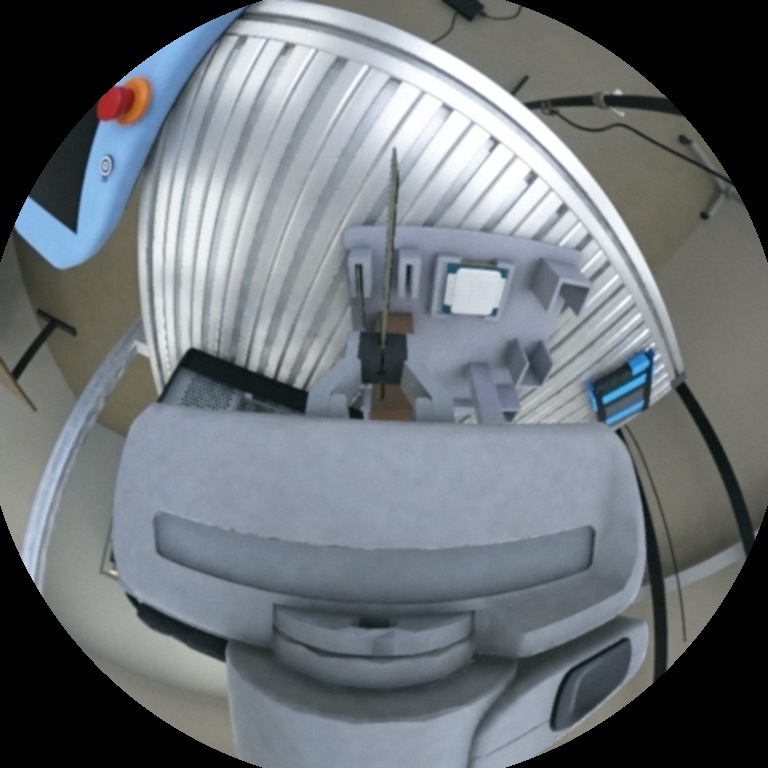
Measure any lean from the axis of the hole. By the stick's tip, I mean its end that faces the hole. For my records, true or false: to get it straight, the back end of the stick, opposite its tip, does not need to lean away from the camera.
False

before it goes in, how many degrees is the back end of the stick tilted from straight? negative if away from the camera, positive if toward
+9°

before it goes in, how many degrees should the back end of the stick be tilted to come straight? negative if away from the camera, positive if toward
-9°

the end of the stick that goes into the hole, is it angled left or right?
left

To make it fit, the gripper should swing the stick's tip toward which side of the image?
Right

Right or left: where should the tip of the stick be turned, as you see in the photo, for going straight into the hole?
right

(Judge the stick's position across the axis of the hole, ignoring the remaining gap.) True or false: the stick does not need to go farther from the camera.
False

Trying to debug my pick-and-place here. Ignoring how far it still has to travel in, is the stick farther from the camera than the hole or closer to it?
Closer

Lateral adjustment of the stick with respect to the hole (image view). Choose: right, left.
Right

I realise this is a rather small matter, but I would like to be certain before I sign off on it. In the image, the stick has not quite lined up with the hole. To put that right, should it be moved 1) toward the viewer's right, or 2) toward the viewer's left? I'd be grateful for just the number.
1
